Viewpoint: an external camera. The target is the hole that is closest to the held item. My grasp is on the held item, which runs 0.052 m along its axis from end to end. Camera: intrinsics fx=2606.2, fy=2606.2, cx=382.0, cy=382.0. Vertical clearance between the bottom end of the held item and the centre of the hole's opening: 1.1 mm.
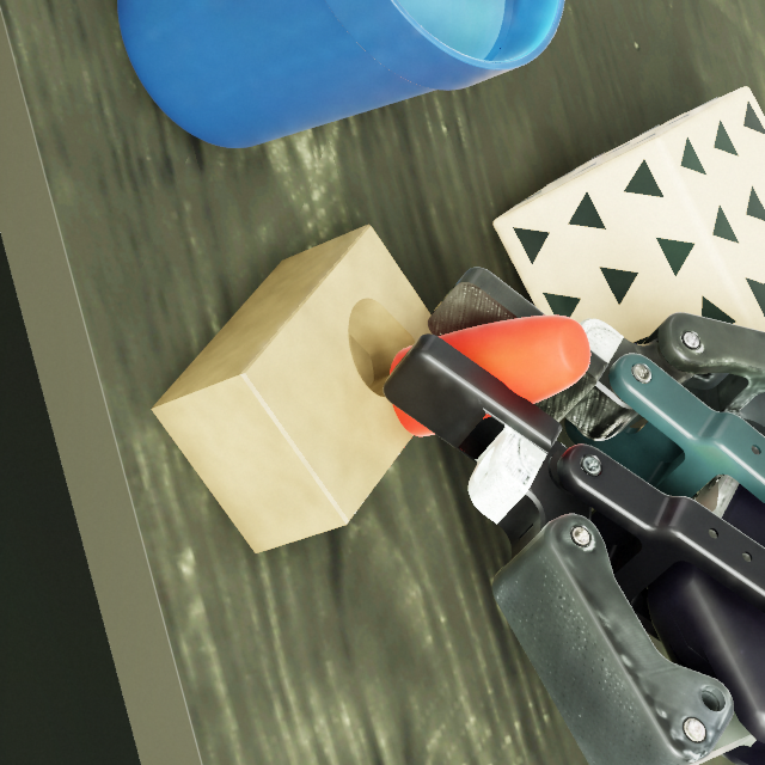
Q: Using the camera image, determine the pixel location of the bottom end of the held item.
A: (419, 392)
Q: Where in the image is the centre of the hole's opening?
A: (381, 347)
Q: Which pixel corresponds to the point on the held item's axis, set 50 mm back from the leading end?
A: (578, 347)
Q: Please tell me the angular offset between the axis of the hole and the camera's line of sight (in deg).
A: 50.1°
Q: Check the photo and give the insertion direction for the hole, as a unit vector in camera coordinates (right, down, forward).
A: [-0.72, 0.26, 0.65]
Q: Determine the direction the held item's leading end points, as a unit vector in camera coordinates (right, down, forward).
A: [-0.68, 0.20, 0.71]
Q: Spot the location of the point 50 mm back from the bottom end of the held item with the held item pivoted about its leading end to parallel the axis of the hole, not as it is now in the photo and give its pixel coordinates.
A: (586, 333)
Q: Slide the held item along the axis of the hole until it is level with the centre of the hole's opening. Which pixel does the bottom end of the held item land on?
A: (416, 393)
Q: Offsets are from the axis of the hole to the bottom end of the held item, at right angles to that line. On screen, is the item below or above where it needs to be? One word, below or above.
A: below
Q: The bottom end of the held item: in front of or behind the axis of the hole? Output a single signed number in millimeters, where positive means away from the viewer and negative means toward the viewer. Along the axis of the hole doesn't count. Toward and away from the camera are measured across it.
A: 6
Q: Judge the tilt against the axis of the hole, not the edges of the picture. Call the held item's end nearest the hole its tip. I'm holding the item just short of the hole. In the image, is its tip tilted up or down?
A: Up
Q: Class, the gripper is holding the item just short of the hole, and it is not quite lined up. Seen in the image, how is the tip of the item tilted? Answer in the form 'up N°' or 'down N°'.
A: up 2.5°
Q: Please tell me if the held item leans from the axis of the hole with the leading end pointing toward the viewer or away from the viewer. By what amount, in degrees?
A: away, 4.9°
